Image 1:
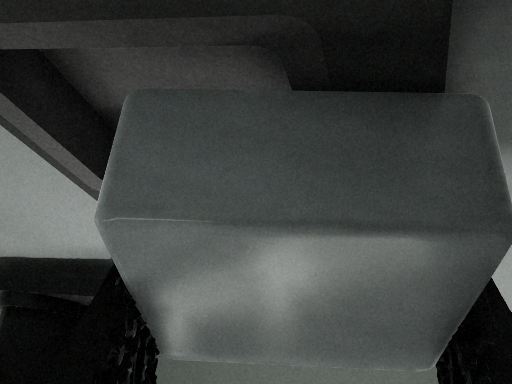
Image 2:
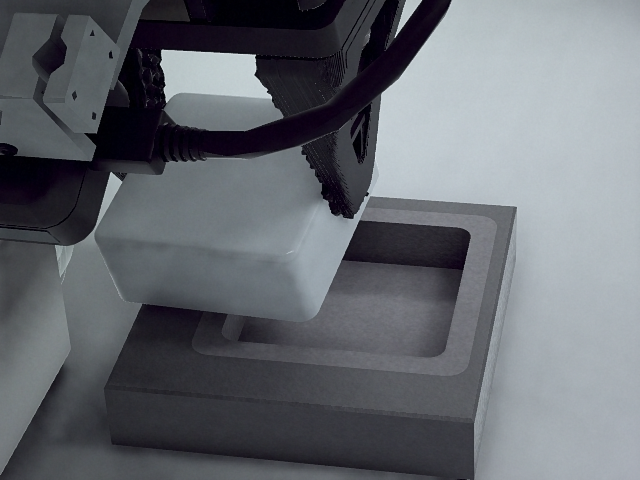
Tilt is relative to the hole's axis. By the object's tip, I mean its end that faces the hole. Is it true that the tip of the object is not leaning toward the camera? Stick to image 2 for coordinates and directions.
Yes
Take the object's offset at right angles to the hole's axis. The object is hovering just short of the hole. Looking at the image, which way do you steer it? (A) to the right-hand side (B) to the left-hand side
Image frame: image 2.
A
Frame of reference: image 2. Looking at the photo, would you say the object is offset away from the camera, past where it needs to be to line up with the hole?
Yes
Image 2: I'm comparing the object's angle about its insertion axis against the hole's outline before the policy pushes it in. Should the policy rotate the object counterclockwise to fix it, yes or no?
Yes.
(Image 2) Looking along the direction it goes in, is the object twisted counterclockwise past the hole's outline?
No.
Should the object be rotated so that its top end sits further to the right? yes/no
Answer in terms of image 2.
yes
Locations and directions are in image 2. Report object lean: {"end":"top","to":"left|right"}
{"end":"top","to":"left"}
